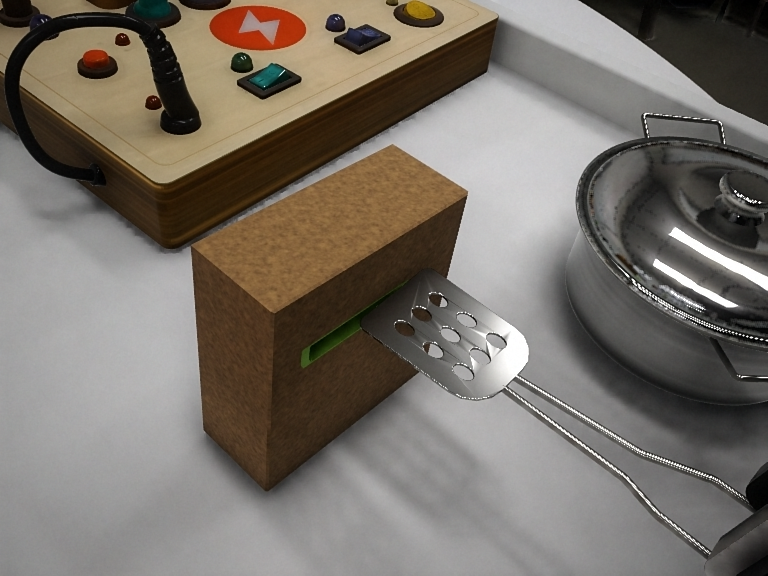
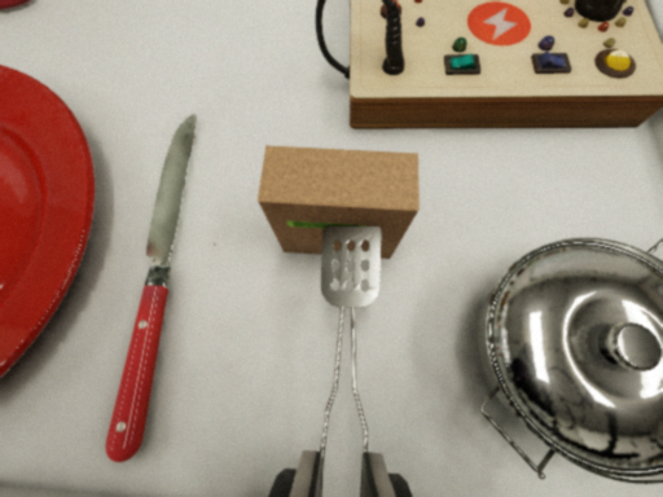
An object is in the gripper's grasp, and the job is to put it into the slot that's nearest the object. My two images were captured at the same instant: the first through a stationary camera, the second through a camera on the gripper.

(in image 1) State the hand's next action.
Twist the object 7° clockwise, as seen from its tail end. Move the object 10.9 mm down in the image and 5.3 mm towards the camera. Then slide it straight in.
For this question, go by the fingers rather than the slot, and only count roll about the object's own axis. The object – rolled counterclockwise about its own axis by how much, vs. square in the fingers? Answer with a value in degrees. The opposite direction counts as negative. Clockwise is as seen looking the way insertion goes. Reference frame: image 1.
6
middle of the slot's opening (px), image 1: x=357, y=322
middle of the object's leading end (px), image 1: x=392, y=293
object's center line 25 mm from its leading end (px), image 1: x=470, y=350
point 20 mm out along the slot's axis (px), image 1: x=418, y=370
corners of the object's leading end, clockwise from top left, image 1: x=356, y=321, x=426, y=265, x=426, y=267, x=356, y=323
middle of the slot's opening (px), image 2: x=326, y=225
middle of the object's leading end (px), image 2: x=352, y=226
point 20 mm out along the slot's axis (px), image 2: x=323, y=267
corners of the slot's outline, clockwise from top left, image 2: x=291, y=221, x=361, y=225, x=360, y=230, x=293, y=226
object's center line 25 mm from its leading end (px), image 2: x=349, y=279
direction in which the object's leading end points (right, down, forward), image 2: [0.06, -0.94, 0.32]
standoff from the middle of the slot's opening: 0.4 mm
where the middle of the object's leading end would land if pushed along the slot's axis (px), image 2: x=352, y=225
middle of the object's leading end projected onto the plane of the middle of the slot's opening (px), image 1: x=391, y=292
